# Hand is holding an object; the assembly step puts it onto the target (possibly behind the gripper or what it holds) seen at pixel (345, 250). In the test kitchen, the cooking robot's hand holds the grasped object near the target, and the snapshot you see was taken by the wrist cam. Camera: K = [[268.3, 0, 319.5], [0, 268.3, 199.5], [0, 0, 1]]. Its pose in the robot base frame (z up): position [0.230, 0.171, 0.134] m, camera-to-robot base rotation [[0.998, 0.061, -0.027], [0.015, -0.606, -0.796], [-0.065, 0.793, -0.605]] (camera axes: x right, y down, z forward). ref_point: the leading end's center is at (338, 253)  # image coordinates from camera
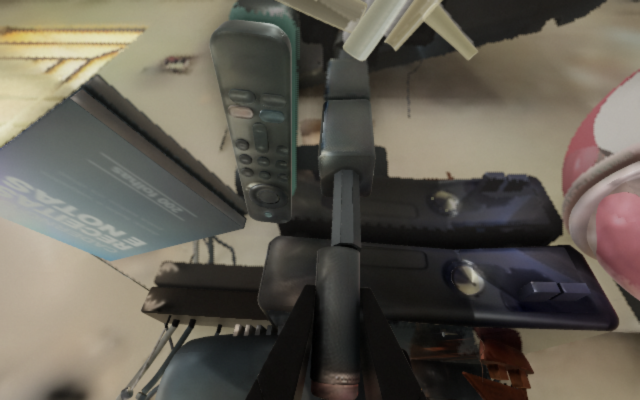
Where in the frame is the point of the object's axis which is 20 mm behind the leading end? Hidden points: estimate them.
(336, 305)
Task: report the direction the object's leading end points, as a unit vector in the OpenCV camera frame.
[0.06, -0.88, 0.47]
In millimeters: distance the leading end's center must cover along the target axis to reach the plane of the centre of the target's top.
1.7 mm
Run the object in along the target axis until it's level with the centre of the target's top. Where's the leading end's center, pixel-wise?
(338, 249)
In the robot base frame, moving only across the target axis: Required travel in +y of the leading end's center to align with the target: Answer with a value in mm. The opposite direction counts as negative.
-0.4
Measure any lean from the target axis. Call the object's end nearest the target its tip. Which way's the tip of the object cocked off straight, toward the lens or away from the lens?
Toward
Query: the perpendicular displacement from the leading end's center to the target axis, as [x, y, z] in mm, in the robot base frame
[3.0, -0.4, 0.0]
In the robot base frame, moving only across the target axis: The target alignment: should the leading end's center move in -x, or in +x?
+x
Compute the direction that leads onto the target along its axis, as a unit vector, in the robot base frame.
[0.00, 0.00, -1.00]
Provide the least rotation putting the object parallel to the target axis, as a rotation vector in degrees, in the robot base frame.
[-9, 0, 0]
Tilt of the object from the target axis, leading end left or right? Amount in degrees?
0°
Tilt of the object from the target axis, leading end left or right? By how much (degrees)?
0°
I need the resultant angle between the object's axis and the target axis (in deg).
9
